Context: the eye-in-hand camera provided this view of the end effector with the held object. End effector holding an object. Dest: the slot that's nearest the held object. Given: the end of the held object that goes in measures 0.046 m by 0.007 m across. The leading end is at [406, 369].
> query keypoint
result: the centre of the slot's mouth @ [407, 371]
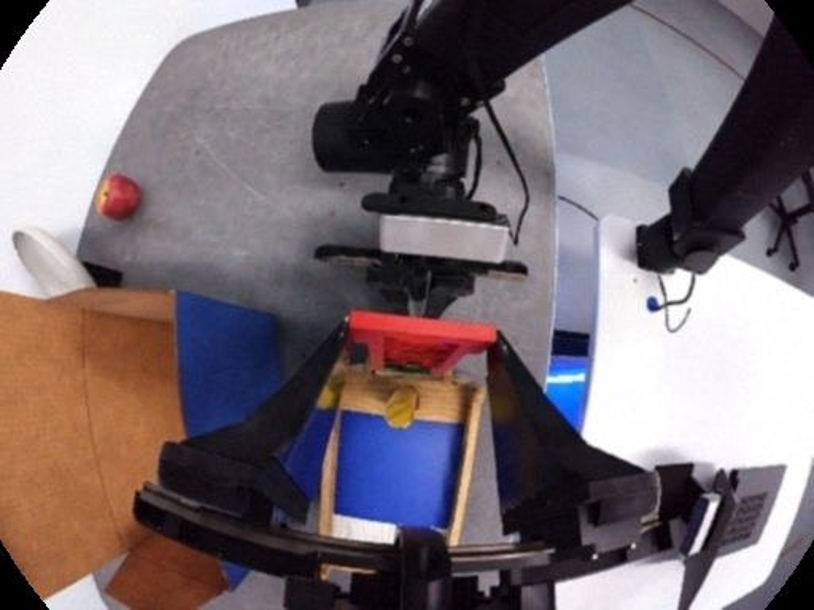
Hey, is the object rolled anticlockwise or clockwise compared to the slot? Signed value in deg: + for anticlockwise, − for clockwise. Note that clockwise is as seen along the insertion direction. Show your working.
Across its leading end, its midline runs from [375, 366] to [438, 372]
Matched to the slot, that would run from [375, 366] to [438, 373]
So it's rolled about 1° anticlockwise
Final answer: 1
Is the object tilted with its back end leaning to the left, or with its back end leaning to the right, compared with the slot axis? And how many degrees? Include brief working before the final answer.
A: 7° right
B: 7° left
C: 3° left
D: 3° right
Leading end at [406, 369]
50 mm back along its center line: [413, 354]
If it were straight, that would be at [402, 376]
The difference has a component of 10.7 px to the right
At about 1.88 px/mm, that's 10.7 / 1.88 = 5.7 mm
Its back end leans asin(5.7 / 50) = 7° that way, so its leading end points to the left
Final answer: A
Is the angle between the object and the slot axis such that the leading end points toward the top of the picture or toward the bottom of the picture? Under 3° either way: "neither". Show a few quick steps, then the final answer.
Leading end at [406, 369]
50 mm back along its center line: [413, 354]
If it were straight, that would be at [402, 376]
The difference has a component of 21.5 px toward the top of the picture
At about 1.87 px/mm, that's 21.5 / 1.87 = 11.5 mm
Its back end leans asin(11.5 / 50) = 13° that way, so its leading end points toward the bottom of the picture
Final answer: Down
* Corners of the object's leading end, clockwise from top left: [375, 363], [438, 369], [438, 376], [374, 369]
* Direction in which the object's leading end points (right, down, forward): [-0.07, 0.36, 0.93]
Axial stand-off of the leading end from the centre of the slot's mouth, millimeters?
Can't tell exactly when looking along the axis: probably 0 to 13 mm. A look from the side would help.
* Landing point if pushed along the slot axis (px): [407, 369]
